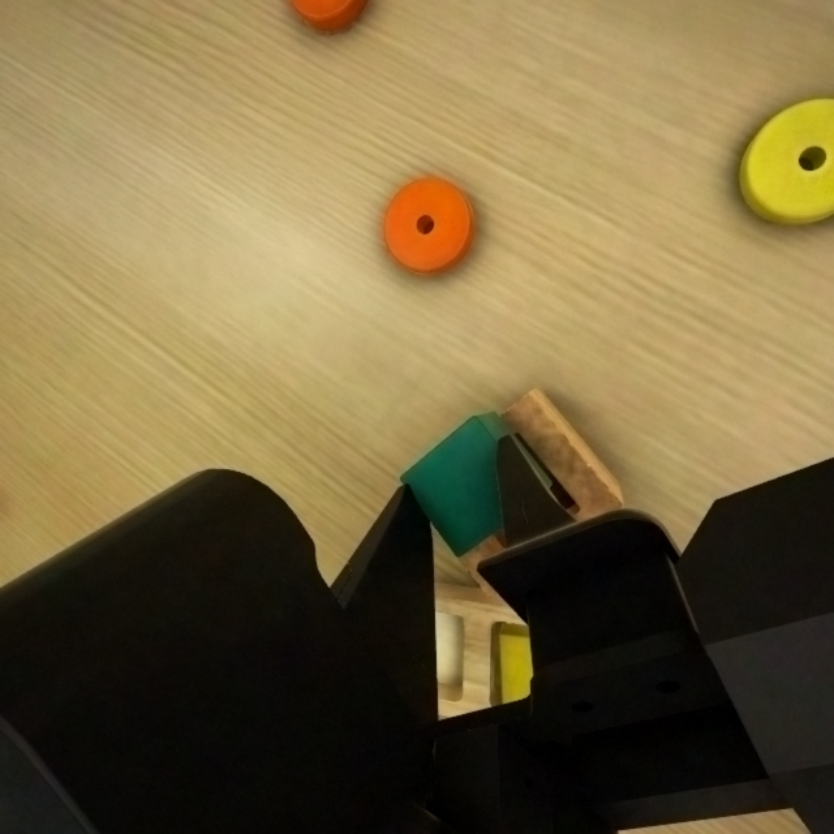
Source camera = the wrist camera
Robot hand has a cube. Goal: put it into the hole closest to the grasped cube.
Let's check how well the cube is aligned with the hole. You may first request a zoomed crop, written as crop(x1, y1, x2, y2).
crop(290, 300, 630, 640)
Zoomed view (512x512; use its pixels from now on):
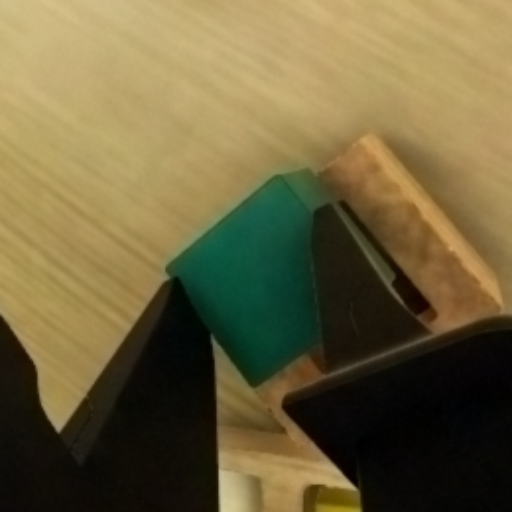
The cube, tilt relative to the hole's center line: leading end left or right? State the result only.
right
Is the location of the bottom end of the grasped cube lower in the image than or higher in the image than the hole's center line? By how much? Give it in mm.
9.4 mm higher
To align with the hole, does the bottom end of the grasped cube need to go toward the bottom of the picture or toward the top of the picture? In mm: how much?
9.4 mm down
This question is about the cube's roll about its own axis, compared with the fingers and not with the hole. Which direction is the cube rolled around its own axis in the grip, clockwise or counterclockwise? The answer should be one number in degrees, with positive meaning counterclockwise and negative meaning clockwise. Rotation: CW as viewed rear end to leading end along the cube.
12
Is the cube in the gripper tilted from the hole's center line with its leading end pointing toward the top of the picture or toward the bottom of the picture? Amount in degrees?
1° down
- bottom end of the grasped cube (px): (296, 262)
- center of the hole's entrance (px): (329, 301)
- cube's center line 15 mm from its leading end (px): (277, 275)
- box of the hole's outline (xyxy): [228, 198, 440, 400]
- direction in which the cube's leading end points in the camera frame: [0.39, -0.08, 0.92]
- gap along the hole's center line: 2.8 mm
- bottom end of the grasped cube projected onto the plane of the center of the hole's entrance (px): (298, 260)
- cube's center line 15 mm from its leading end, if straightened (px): (283, 276)
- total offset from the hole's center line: 12.0 mm
